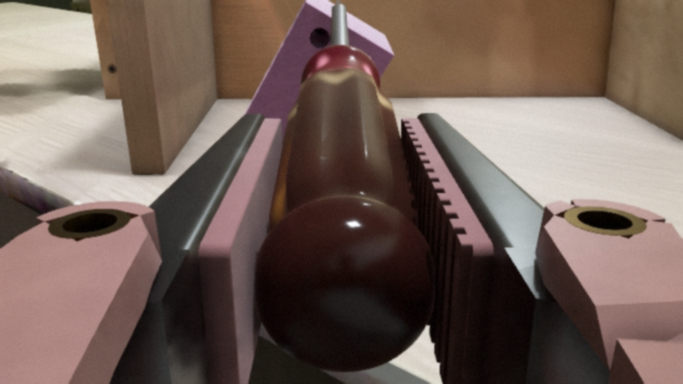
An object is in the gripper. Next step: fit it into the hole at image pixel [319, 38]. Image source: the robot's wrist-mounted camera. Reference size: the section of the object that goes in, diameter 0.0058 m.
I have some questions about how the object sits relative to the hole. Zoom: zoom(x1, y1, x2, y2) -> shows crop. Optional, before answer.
zoom(290, 0, 400, 110)
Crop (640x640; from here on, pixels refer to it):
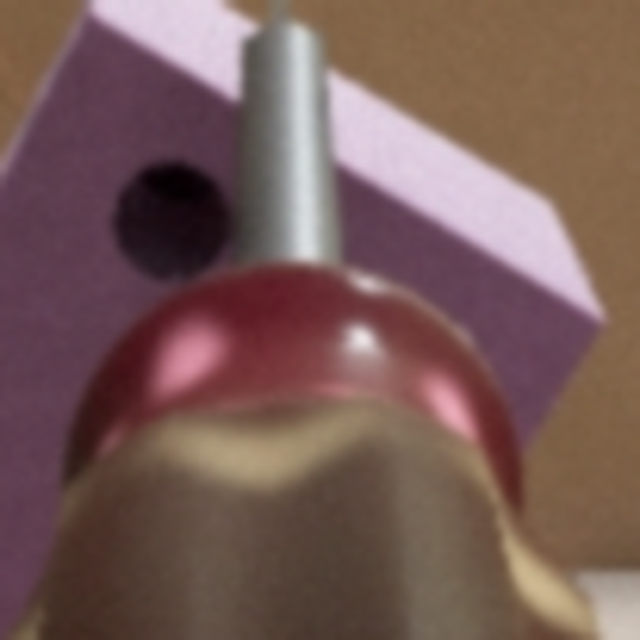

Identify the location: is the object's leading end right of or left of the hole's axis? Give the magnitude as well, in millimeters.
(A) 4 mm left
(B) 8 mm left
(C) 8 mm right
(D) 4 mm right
C

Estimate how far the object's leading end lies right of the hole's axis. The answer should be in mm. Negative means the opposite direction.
8

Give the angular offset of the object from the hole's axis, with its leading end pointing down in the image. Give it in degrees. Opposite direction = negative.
-3.9

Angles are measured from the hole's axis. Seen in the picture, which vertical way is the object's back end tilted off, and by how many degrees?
Down, 3.9°

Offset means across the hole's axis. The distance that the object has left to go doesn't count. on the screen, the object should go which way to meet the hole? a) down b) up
a

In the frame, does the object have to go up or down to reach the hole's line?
It has to go down in the frame.

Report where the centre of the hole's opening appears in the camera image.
(172,223)

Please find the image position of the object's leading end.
(282,38)

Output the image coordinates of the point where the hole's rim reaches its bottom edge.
(173,282)

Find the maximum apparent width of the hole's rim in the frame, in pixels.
120

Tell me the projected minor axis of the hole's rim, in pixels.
116

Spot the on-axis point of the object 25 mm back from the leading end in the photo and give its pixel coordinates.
(284,113)

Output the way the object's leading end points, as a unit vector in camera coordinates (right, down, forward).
[-0.01, -0.47, 0.88]

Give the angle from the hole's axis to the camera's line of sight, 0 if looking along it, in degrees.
9.4

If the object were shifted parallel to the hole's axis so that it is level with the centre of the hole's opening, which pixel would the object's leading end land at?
(281,13)
